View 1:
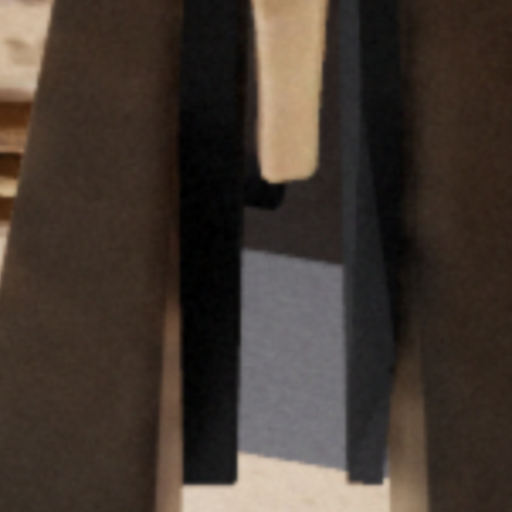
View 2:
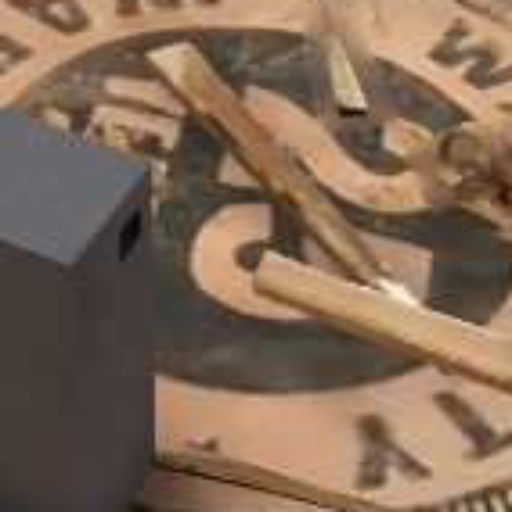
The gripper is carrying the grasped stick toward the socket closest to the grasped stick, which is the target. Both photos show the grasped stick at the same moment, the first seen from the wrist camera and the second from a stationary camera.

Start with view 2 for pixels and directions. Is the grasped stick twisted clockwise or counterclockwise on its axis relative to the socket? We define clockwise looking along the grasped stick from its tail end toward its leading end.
counterclockwise

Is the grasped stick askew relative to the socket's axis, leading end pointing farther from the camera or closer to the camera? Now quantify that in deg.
farther, 1°

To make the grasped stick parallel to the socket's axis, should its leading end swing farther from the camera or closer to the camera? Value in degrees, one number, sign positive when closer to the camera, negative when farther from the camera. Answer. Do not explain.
1

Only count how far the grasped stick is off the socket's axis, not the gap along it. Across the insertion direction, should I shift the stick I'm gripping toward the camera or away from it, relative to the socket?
I should shift it away from the camera.

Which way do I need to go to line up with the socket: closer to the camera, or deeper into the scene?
Deeper into the scene.
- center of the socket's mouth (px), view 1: [252, 180]
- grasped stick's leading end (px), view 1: [286, 157]
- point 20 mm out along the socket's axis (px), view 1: [248, 86]
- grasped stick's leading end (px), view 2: [261, 272]
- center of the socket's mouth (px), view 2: [130, 235]
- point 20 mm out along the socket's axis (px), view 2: [268, 286]
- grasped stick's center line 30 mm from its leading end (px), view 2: [481, 355]
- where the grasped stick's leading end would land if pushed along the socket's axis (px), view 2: [112, 216]
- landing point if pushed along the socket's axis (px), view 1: [288, 251]

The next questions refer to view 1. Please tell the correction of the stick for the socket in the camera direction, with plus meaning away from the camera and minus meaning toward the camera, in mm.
+7.6 mm

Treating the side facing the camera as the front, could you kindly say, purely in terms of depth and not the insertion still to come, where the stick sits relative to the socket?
In front of it
